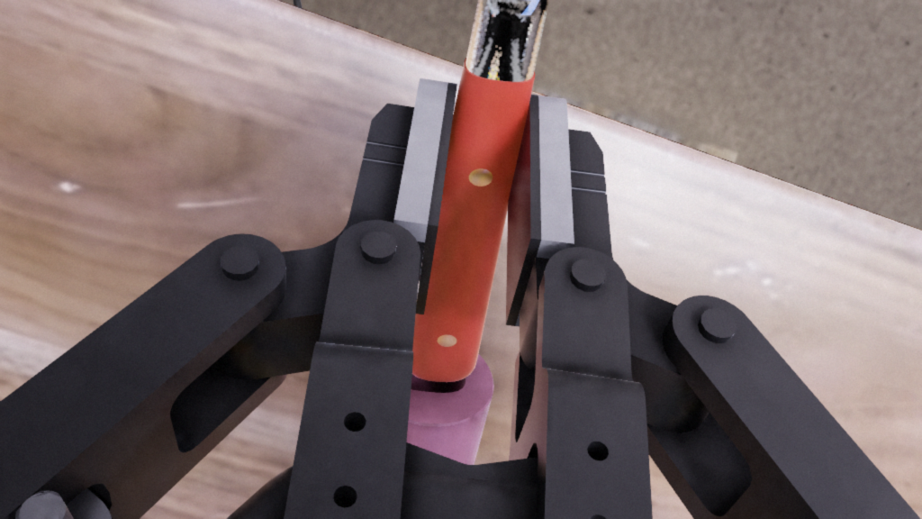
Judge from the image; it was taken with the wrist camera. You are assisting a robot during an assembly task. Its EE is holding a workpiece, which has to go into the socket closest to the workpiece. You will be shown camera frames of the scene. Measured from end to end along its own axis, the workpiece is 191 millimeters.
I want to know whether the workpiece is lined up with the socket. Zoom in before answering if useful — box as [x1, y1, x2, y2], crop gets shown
[230, 70, 620, 460]
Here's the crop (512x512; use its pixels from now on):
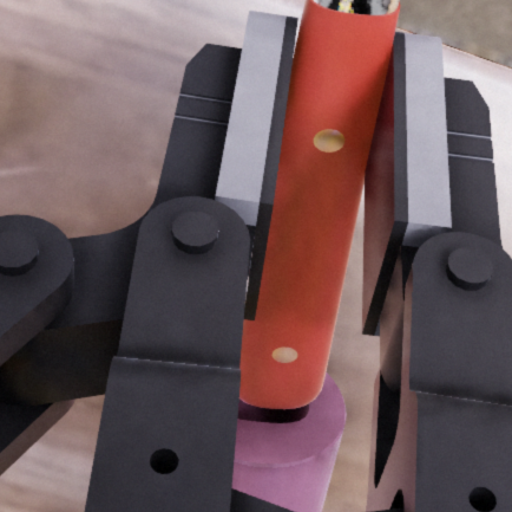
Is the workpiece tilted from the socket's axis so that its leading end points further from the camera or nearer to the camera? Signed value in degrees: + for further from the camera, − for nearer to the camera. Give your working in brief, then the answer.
Leading end at (271, 396)
50 mm back along its center line: (312, 203)
If it were straight, that would be at (319, 167)
The difference has a component of 32.4 px nearer to the camera
At about 3.39 px/mm, that's 32.4 / 3.39 = 9.6 mm
Its tail end leans asin(9.6 / 50) = 11° that way, so its leading end points further from the camera
Answer: 11
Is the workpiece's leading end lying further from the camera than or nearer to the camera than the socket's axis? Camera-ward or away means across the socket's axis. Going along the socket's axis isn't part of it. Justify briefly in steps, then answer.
Leading end at (271, 396), socket at (260, 399)
Gap along the axis ≈ 6.4 mm
Pushed straight in, it lands at (266, 420)
Its miss has a component of 19.7 px nearer to the camera
Scale that way ≈ 3.67 px/mm
Offset = 19.7 / 3.67 = 5.4 mm
Answer: nearer
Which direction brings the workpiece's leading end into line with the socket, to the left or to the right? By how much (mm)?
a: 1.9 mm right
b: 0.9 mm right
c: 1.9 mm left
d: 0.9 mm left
c
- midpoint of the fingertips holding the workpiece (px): (331, 107)
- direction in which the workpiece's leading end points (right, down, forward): [-0.14, 0.68, 0.72]
